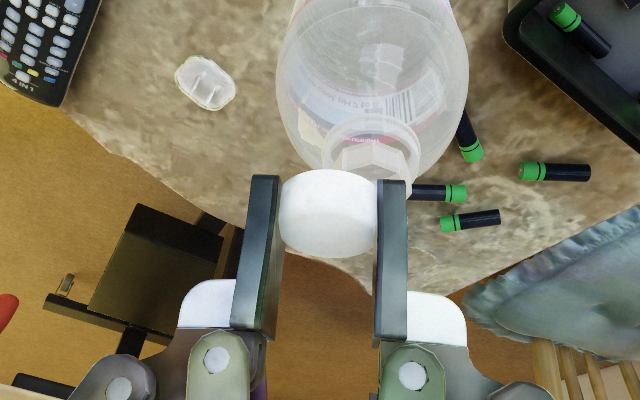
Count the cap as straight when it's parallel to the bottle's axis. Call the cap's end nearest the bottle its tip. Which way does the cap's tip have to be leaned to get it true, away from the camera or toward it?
Away
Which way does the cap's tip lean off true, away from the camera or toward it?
Toward
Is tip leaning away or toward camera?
toward
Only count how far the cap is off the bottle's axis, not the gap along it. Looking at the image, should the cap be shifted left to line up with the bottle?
No
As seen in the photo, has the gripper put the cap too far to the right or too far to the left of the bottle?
It has put it too far to the left.
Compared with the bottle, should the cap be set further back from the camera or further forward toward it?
Further forward
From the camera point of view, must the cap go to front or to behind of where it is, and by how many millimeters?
To front, 0.9 mm
